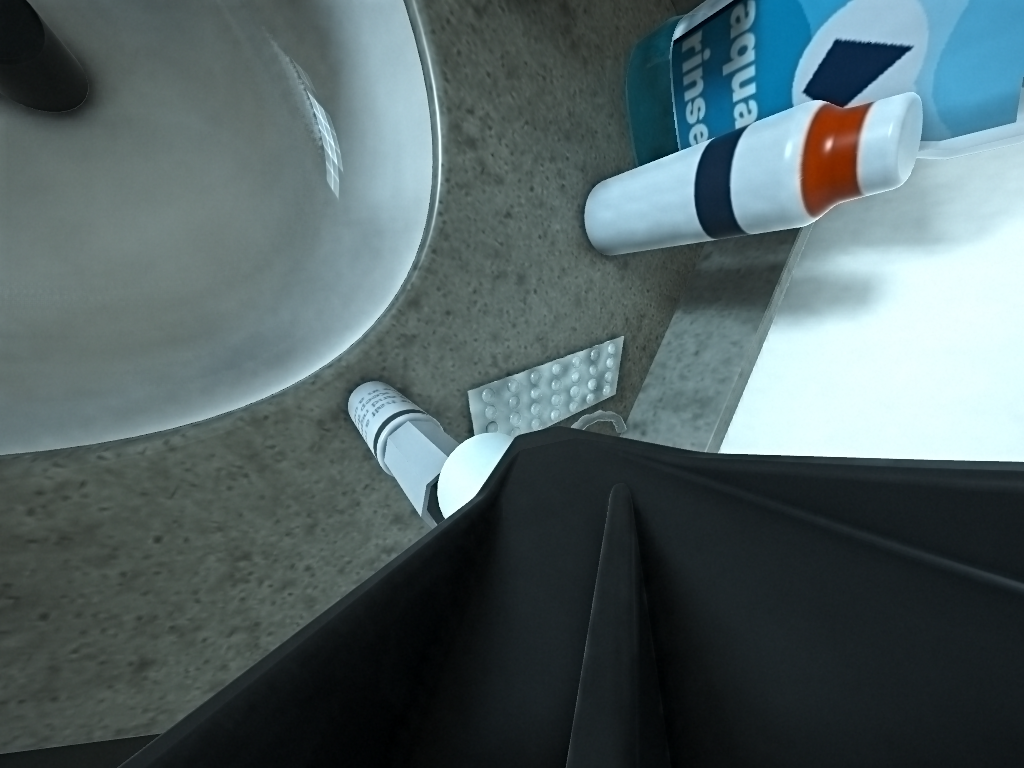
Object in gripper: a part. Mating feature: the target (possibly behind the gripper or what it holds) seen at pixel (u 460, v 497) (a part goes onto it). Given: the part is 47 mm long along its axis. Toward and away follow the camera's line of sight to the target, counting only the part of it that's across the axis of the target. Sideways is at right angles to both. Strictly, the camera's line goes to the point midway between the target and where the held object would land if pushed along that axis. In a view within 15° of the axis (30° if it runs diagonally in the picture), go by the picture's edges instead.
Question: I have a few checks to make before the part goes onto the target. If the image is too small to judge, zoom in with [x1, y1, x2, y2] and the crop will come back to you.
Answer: [370, 340, 590, 560]
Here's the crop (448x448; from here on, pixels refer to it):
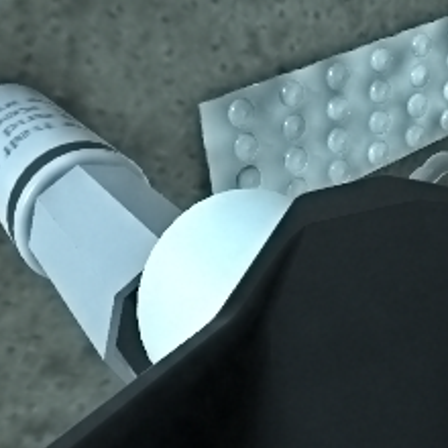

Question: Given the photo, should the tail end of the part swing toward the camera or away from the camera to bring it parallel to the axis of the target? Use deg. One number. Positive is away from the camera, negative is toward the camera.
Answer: 6.0

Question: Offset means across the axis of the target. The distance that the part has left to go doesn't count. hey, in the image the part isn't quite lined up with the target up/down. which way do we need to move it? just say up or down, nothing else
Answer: down

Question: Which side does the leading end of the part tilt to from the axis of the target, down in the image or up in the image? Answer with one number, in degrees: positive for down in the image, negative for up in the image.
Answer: 1.2
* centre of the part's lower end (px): [232, 286]
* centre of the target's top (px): [184, 321]
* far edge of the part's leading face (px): [290, 343]
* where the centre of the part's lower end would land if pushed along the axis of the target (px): [220, 275]
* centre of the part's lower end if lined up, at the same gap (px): [196, 333]
